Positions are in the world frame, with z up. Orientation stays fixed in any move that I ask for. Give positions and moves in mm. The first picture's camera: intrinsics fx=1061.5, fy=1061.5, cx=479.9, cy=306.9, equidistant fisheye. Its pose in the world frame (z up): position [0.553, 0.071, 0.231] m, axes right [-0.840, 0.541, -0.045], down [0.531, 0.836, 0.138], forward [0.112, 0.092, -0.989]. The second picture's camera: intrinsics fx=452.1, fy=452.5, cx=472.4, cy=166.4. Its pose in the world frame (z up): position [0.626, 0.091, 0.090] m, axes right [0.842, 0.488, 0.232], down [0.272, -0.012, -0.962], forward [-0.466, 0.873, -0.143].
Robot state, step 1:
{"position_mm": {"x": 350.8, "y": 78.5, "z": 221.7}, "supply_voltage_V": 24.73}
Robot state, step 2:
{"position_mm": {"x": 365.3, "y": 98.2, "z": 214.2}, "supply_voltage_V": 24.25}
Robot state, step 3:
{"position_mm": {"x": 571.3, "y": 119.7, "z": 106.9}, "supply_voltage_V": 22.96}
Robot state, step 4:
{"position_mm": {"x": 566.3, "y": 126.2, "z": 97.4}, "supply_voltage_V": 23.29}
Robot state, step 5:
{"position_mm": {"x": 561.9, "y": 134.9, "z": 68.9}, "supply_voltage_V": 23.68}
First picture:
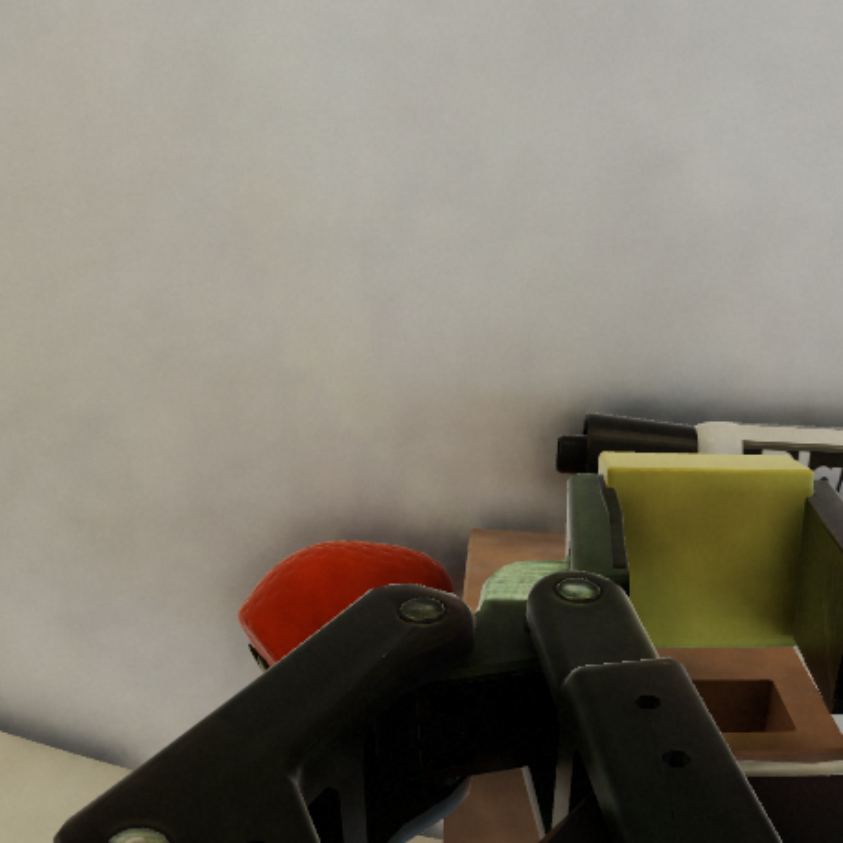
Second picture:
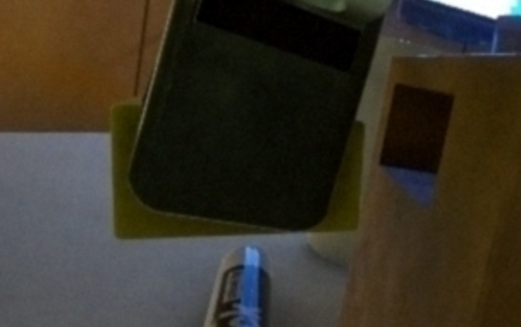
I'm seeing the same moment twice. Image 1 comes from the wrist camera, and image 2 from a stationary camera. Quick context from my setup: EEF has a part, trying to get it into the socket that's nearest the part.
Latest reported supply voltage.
23.68 V
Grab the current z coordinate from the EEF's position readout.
68.9 mm
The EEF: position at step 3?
{"x": 571.3, "y": 119.7, "z": 106.9}
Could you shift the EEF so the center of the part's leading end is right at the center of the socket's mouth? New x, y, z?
{"x": 568.8, "y": 142.8, "z": 74.5}
